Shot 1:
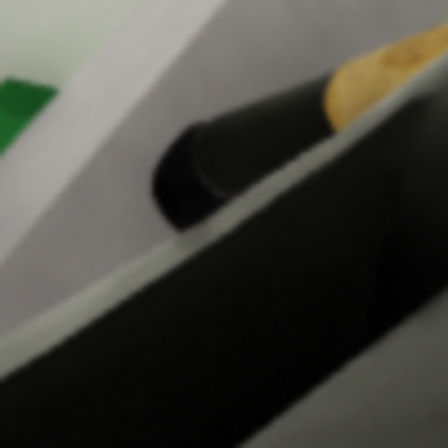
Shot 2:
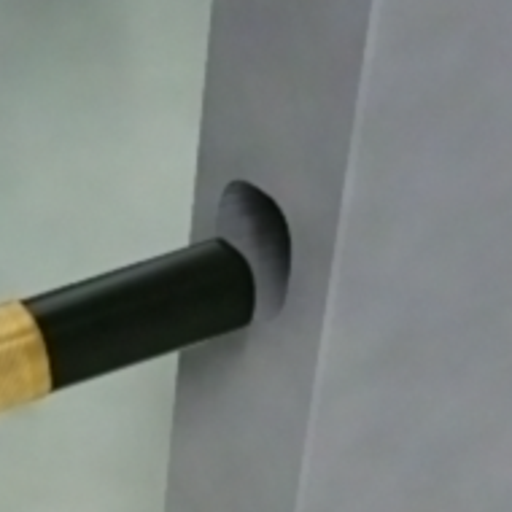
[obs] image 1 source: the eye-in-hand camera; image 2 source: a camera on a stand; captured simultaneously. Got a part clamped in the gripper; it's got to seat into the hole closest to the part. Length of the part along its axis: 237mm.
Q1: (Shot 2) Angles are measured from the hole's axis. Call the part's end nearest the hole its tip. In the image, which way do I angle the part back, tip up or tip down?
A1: Tip down

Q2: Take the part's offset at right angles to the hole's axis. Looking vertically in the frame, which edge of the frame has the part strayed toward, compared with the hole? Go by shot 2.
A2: The bottom edge

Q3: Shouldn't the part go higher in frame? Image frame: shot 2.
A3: Yes

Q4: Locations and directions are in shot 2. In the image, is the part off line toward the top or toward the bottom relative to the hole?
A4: Toward the bottom

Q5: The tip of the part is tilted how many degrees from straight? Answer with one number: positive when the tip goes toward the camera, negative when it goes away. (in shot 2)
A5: +8°

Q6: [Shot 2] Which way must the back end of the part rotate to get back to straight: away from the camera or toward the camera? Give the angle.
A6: Toward the camera, 8°
